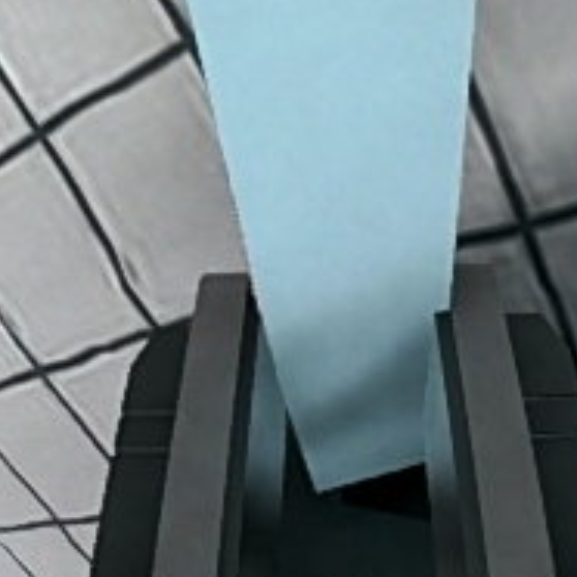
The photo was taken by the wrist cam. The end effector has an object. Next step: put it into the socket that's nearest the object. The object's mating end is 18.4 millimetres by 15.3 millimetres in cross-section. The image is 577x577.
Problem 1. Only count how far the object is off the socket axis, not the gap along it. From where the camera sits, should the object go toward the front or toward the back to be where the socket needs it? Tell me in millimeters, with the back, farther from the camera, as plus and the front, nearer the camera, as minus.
-3.4 mm

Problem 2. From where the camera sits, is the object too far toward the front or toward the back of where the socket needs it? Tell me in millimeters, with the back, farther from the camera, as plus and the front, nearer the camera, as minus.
+3.4 mm

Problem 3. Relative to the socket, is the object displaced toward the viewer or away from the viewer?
Away from the viewer

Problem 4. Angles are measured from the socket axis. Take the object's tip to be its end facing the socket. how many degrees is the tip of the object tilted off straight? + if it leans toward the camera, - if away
-12°

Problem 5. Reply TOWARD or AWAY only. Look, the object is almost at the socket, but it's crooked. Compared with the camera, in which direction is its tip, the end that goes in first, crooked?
AWAY

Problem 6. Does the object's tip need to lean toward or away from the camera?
It needs to lean toward the camera.

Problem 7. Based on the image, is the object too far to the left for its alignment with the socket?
Yes

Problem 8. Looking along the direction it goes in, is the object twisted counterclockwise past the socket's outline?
Yes.

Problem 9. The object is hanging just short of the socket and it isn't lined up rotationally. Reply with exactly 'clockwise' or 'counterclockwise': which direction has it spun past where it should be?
counterclockwise

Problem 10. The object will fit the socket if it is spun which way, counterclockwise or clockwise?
clockwise

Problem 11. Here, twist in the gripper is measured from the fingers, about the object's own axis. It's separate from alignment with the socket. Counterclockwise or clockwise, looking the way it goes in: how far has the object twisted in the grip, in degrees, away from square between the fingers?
counterclockwise, 15 degrees
